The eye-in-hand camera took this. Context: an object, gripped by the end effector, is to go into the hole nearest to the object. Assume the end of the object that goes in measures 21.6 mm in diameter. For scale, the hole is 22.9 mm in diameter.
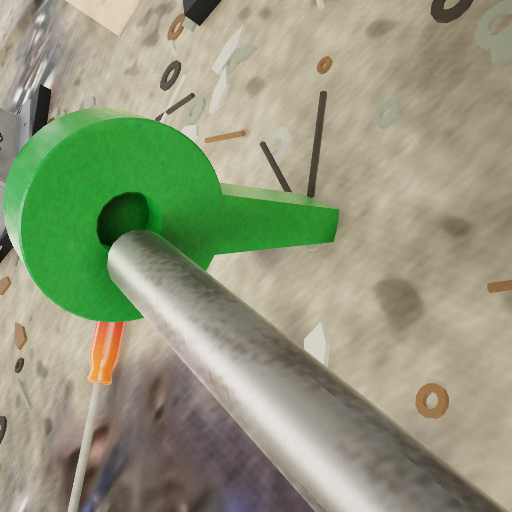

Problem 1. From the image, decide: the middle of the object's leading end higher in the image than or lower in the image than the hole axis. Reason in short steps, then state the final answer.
Leading end at (136, 258), hole at (130, 225)
Gap along the axis ≈ 5.8 mm
Pushed straight in, it lands at (130, 252)
Its miss has a component of 27.5 px down in the image
Scale that way ≈ 2.78 px/mm
Offset = 27.5 / 2.78 = 9.9 mm
Final answer: Lower

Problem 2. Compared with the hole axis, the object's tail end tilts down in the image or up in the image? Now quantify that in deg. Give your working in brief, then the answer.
Leading end at (136, 258)
50 mm back along its center line: (199, 318)
If it were straight, that would be at (198, 315)
The difference has a component of 3.3 px down in the image
At about 3.33 px/mm, that's 3.3 / 3.33 = 1.0 mm
Its tail end leans asin(1.0 / 50) = 1° that way, so its leading end points up in the image
Final answer: Down, 1 deg

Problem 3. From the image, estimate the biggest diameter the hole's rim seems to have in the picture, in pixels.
69 px

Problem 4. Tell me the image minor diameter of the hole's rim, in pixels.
62 px

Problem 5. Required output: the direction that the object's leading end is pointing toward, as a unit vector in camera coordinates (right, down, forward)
[-0.50, -0.32, 0.80]
